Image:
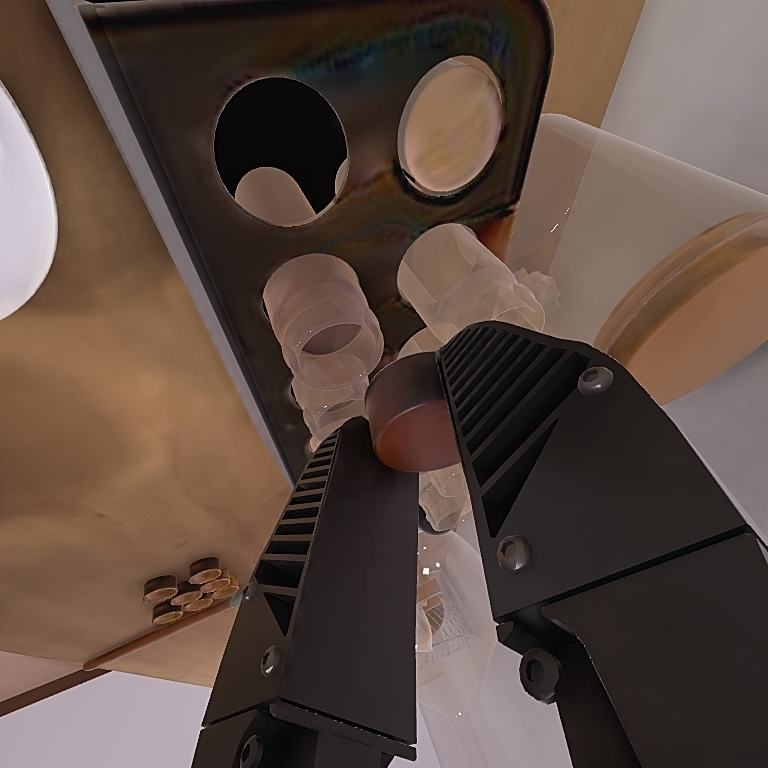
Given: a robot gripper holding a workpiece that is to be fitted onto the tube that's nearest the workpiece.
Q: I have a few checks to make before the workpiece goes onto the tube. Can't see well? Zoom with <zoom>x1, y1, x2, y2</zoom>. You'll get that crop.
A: <zoom>270, 190, 570, 490</zoom>
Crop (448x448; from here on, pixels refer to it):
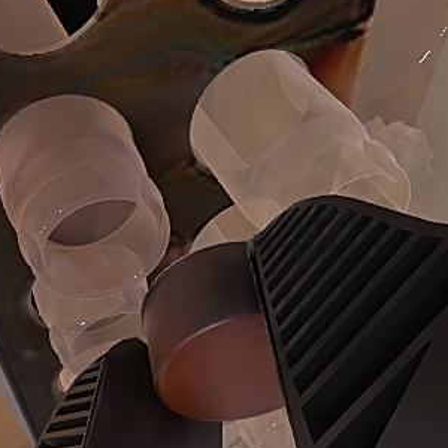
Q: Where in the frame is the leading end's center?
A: [227, 305]
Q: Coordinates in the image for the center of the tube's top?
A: [104, 250]
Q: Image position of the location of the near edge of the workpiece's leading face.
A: [204, 246]
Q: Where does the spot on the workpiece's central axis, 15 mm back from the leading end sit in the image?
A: [247, 375]
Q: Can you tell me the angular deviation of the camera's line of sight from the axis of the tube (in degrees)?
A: 45.5°
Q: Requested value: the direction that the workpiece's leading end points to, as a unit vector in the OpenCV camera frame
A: [-0.15, -0.72, 0.68]
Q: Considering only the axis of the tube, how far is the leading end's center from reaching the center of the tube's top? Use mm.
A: 15.4 mm
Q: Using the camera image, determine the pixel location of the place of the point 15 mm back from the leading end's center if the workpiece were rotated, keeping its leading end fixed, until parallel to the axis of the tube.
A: [267, 371]
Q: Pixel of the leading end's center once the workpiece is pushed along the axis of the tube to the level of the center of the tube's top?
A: [193, 248]
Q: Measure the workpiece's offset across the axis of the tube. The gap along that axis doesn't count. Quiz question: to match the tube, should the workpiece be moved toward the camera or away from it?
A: Toward it
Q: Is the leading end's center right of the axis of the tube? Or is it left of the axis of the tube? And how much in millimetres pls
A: right, 14.8 mm
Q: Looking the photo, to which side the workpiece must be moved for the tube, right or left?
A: Left
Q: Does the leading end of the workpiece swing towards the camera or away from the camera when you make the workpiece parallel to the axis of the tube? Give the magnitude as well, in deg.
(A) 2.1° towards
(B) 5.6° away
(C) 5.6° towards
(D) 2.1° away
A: C
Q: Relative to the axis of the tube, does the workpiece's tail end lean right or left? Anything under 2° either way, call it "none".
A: left
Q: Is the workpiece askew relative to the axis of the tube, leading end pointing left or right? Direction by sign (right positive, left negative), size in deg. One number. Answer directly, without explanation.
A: +12.0
